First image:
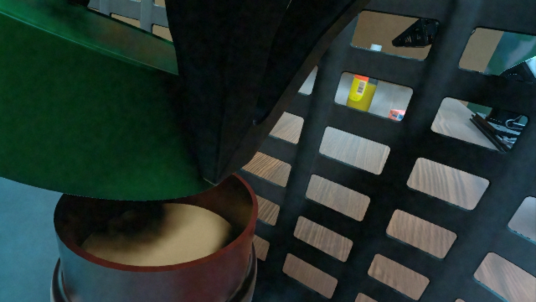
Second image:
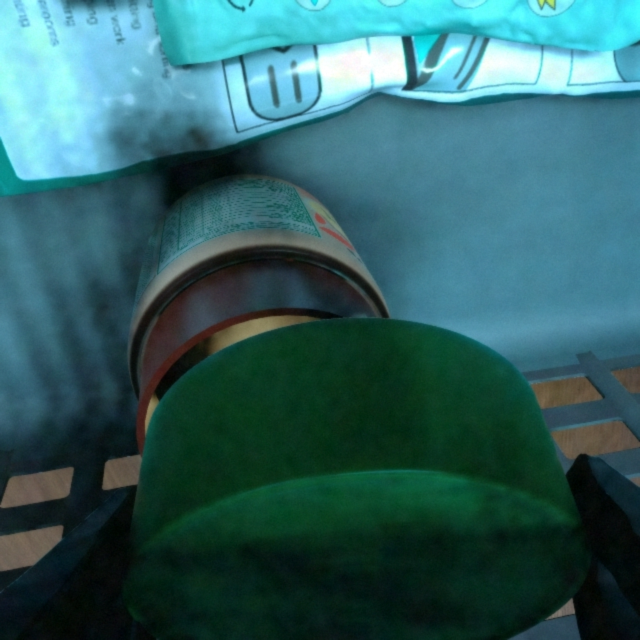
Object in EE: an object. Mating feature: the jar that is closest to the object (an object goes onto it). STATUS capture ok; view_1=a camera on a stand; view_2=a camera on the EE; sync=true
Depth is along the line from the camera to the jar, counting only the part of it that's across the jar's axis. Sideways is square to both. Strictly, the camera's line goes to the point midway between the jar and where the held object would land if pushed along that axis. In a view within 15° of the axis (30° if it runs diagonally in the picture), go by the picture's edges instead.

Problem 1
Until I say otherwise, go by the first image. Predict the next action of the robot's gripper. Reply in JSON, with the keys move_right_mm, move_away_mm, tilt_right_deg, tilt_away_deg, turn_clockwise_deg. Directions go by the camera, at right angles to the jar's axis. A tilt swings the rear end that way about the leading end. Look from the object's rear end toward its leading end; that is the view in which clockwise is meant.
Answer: {"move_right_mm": 14.9, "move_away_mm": -0.2, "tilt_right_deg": -15, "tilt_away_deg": -1, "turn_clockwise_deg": 0}
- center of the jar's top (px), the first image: (167, 197)
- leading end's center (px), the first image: (110, 126)
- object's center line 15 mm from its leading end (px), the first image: (125, 72)
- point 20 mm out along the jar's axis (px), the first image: (169, 140)
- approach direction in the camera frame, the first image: [-0.17, 0.89, 0.41]
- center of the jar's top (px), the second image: (279, 428)
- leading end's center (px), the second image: (344, 458)
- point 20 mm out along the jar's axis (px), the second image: (293, 497)
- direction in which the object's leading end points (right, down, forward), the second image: [-0.05, -0.68, 0.73]
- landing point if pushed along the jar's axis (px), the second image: (318, 377)
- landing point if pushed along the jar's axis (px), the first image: (115, 200)
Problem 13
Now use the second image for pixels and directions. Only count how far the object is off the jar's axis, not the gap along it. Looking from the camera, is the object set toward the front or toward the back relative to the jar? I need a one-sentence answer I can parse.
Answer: It is set toward the front.
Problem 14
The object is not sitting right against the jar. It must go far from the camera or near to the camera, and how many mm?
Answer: Far from the camera, by 11 mm.
